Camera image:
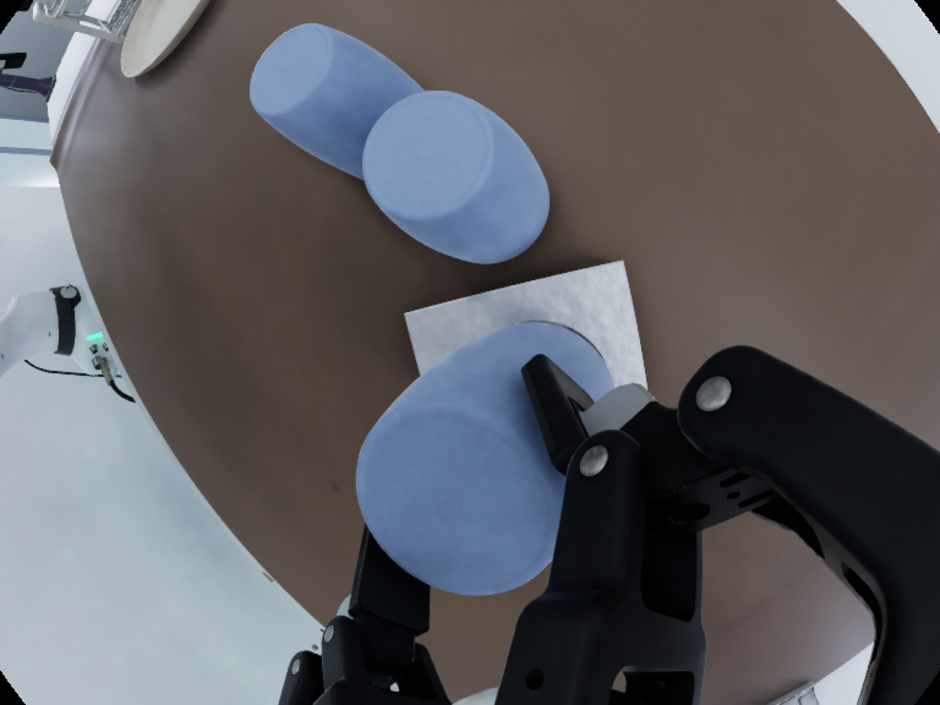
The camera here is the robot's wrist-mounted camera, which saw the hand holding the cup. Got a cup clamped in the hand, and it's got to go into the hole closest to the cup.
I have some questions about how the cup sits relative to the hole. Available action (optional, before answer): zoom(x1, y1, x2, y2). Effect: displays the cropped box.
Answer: zoom(330, 225, 810, 705)
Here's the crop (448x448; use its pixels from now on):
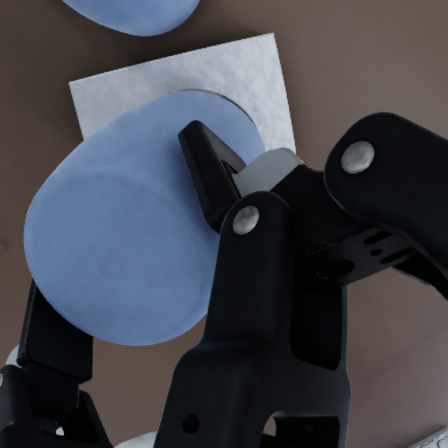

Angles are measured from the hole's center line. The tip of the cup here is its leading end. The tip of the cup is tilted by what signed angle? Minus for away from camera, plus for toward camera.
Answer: -2°

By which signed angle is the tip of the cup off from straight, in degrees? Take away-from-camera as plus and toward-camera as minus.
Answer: +2°

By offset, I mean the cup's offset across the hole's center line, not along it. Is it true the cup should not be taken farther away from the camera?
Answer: No

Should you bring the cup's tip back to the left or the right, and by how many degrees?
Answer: The left, 6°

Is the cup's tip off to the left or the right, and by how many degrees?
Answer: The right, 6°

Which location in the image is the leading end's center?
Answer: [190, 167]

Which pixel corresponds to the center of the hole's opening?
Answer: [193, 158]

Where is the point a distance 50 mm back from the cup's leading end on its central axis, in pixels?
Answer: [165, 198]

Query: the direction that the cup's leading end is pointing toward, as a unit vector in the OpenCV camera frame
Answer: [0.34, -0.11, 0.93]

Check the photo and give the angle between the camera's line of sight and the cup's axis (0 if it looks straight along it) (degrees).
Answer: 18°

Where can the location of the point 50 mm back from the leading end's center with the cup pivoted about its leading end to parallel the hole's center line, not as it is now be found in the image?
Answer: [177, 208]

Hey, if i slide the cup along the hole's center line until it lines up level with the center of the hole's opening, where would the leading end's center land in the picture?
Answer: [195, 152]
